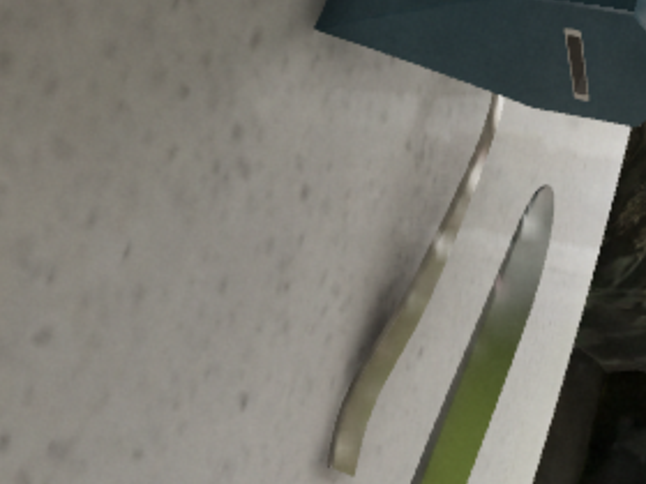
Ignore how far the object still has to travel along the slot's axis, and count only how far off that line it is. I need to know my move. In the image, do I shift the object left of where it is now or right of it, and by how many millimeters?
Left of it, 3 mm

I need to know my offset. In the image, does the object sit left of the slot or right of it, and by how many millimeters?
Right of it, 3 mm

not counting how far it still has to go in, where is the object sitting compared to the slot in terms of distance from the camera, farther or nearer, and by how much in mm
farther, 2 mm

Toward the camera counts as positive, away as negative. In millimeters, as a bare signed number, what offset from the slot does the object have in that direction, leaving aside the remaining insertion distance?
-2

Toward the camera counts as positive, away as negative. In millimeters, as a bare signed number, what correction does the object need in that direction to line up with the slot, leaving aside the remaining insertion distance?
2

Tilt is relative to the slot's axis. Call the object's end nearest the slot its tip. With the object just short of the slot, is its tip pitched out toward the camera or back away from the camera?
Back away from the camera

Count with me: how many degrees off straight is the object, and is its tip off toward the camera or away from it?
24 degrees, away from the camera.

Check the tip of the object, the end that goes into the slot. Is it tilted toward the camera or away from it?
Away from it
